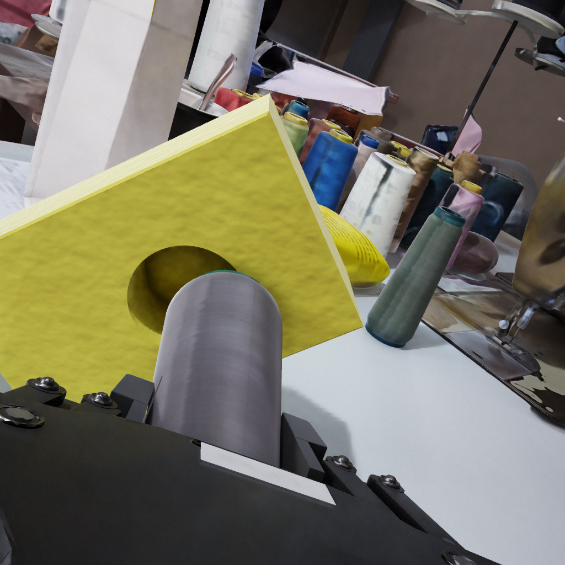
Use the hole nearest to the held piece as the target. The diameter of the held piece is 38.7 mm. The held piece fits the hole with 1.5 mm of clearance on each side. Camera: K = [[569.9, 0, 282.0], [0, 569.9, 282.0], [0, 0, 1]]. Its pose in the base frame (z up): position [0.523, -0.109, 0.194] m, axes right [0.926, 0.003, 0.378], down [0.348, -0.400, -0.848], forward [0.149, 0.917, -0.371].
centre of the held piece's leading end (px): [225, 317]
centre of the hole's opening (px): [187, 302]
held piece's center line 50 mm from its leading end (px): [217, 390]
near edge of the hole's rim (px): [199, 247]
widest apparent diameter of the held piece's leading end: 101 px
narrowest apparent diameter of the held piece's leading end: 92 px
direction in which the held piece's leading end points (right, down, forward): [-0.05, -0.32, 0.94]
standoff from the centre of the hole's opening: 4 mm
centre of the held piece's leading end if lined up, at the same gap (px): [186, 306]
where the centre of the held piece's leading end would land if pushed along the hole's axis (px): [225, 312]
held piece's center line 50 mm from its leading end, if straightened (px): [210, 404]
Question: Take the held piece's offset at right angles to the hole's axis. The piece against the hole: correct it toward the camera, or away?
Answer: toward the camera
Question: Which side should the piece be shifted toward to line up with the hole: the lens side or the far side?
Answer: the lens side
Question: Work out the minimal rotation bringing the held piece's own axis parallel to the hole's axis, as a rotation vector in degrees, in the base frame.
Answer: [6, 0, 0]
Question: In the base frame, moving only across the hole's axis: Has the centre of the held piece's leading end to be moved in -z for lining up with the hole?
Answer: yes
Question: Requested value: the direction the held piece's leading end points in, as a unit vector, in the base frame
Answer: [-0.02, 0.99, -0.10]
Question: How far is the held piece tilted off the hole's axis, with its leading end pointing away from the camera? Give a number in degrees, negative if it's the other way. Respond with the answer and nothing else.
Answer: 6
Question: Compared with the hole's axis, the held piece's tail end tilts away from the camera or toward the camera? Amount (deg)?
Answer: toward, 6°
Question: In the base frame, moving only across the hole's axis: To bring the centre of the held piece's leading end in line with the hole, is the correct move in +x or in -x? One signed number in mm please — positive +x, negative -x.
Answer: -14
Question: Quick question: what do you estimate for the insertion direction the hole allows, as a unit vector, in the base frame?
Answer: [-0.02, 1.00, 0.00]
